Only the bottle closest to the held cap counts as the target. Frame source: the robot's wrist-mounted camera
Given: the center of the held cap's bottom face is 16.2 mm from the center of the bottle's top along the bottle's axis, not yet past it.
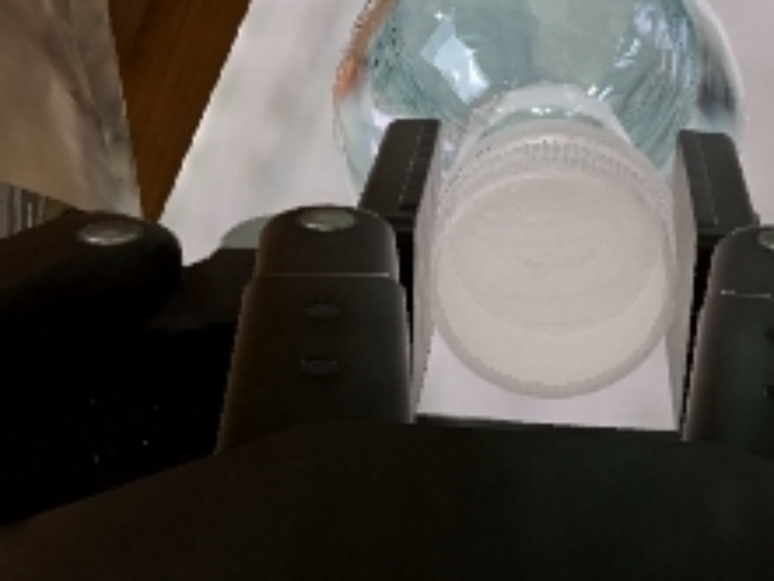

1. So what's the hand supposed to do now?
Tilt the held cap's tail end 3° right and 6° up in the image, pivoting on its leading end. Then guide it straight on.
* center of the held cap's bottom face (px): [553, 238]
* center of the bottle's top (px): [547, 204]
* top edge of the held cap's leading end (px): [556, 118]
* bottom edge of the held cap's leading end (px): [550, 352]
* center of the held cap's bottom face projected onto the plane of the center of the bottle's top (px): [548, 204]
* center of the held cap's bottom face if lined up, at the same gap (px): [551, 238]
